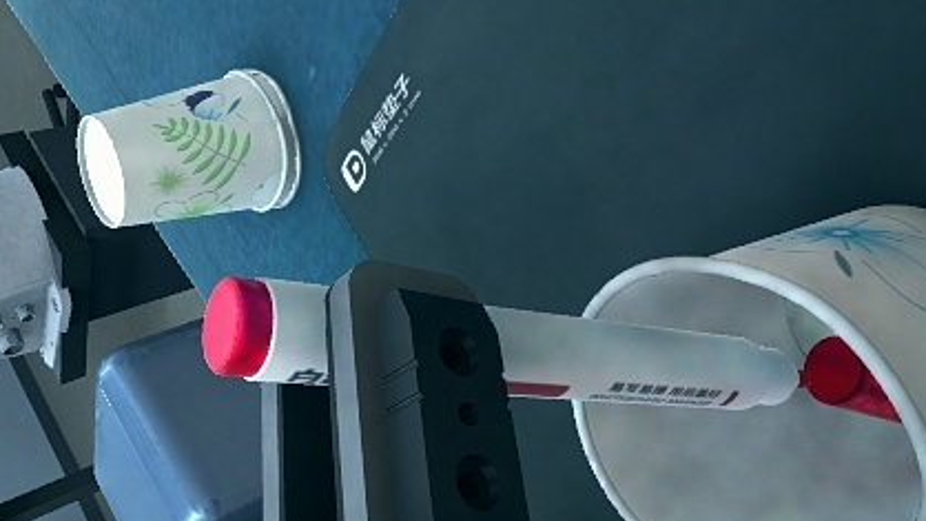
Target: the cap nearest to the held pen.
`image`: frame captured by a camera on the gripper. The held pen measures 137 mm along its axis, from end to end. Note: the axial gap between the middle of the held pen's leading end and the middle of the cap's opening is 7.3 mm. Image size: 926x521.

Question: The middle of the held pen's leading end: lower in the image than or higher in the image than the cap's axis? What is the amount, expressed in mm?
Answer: lower, 3.6 mm
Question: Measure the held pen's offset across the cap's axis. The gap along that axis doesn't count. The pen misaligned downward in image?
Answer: Yes
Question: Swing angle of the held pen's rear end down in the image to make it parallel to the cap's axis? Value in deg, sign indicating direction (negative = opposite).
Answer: -5
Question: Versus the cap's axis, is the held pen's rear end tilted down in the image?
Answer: yes
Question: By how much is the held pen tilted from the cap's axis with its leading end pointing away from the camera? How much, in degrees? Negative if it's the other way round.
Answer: 12
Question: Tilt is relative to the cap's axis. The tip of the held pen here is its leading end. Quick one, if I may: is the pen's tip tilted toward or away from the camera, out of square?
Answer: Away
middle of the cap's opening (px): (832, 370)
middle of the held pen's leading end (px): (804, 379)
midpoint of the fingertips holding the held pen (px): (368, 351)
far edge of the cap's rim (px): (807, 363)
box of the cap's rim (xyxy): [806, 339, 861, 400]
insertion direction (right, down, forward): [0.91, 0.25, 0.34]
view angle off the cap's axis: 40°
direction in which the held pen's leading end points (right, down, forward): [0.84, 0.14, 0.52]
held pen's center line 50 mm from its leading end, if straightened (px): (619, 331)
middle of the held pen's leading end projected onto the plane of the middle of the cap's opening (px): (828, 385)
